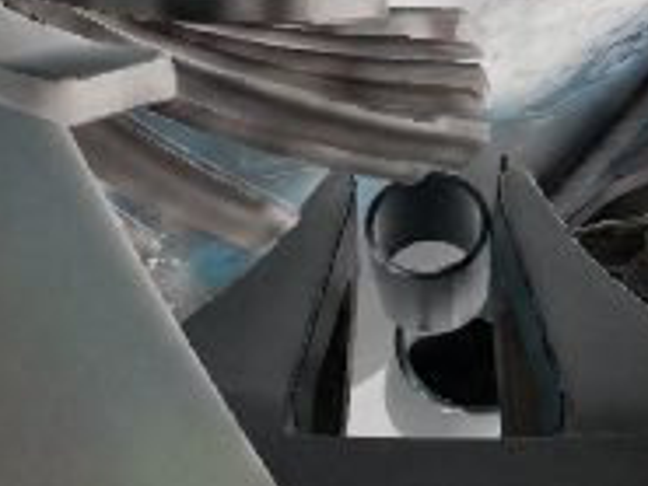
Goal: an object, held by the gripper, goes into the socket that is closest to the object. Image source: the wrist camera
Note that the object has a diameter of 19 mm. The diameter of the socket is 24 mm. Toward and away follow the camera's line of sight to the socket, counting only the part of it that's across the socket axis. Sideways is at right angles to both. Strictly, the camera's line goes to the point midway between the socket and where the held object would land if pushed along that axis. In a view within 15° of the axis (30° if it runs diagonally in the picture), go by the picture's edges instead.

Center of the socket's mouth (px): (478, 337)
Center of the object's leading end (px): (431, 284)
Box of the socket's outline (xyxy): [404, 269, 549, 406]
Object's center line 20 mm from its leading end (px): (428, 234)
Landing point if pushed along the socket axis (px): (430, 287)
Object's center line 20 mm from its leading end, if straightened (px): (440, 251)
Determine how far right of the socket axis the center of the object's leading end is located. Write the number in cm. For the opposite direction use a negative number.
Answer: -1.04
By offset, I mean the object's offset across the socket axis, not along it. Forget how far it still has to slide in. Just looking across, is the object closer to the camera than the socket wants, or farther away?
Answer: farther away
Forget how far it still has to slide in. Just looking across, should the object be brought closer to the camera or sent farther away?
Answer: closer
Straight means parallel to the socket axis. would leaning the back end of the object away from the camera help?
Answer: no
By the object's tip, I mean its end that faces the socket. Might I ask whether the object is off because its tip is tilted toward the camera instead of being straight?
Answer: Yes
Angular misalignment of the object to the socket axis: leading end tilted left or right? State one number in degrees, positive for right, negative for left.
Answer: +8
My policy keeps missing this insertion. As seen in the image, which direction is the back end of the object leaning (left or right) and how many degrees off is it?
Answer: Left, 8 degrees
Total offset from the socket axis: 1.18 cm
